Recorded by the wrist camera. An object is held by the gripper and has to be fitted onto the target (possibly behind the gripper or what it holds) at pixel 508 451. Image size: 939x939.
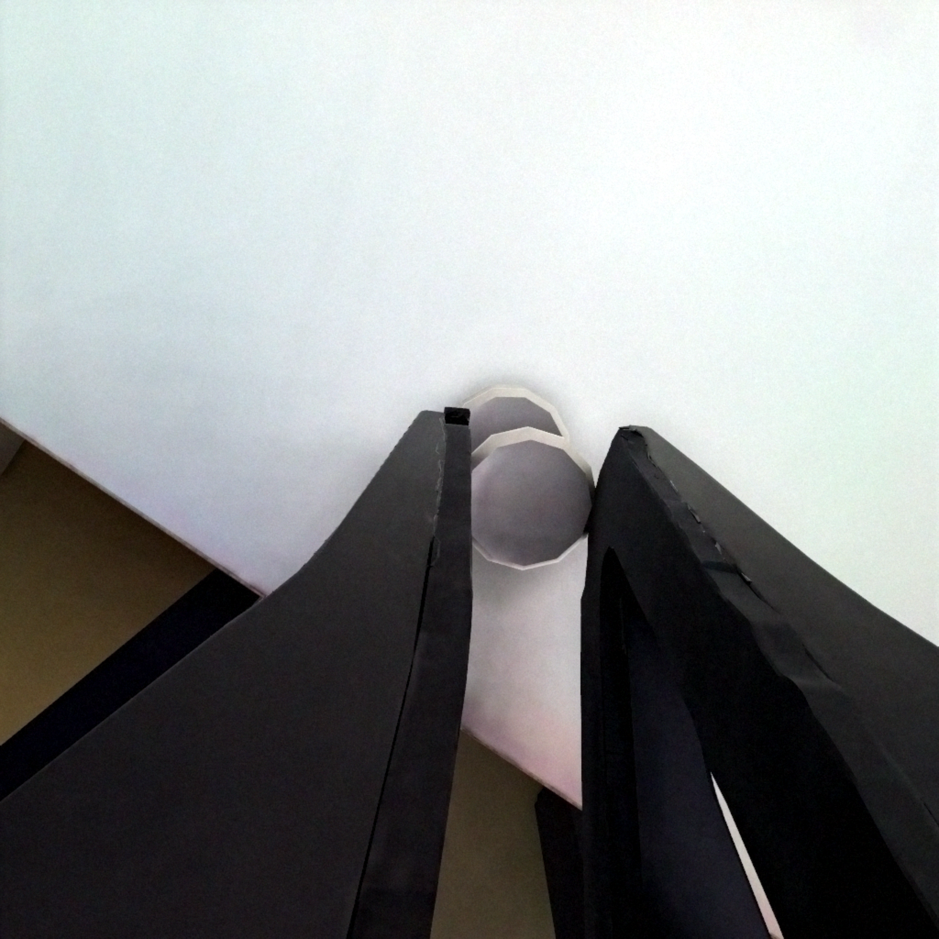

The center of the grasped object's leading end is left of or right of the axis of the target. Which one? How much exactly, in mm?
Right, 1.2 mm
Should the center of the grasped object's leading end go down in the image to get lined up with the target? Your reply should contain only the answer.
No
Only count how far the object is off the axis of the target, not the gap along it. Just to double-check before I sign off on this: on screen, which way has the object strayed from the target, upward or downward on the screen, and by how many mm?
Downward, 4.0 mm
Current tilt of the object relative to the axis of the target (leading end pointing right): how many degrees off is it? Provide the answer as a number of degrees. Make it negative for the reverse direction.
-1
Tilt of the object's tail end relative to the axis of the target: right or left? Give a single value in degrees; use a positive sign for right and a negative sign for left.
1
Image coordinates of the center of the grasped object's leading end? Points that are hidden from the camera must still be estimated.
(523, 494)
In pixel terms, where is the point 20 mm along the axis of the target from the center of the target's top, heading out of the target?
(520, 475)
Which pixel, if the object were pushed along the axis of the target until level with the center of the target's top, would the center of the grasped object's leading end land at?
(517, 482)
